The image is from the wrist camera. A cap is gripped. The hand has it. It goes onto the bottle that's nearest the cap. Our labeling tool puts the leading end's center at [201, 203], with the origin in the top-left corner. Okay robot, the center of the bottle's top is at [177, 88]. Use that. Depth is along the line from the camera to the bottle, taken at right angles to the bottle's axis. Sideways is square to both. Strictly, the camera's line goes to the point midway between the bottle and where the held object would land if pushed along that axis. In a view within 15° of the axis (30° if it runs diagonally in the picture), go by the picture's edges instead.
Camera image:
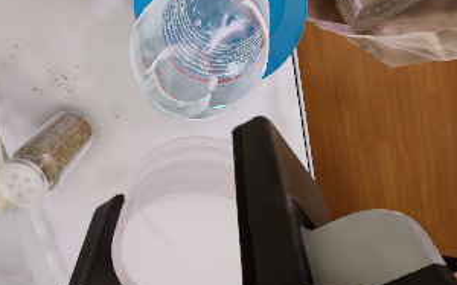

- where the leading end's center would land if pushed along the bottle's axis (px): [233, 76]

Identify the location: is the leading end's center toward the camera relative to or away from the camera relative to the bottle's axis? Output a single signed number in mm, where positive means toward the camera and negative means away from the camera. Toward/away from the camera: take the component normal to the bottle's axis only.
12

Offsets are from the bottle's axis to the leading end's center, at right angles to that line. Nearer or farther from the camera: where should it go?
farther
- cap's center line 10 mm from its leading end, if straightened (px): [191, 240]
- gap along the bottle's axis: 71 mm
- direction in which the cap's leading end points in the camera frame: [0.06, -0.35, 0.93]
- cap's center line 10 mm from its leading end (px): [197, 241]

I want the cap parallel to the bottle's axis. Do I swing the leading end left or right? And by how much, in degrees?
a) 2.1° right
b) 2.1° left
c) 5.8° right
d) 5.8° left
c

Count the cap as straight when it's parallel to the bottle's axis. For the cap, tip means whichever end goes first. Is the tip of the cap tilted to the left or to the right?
The tip is tilted to the left.
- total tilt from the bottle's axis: 5.8°
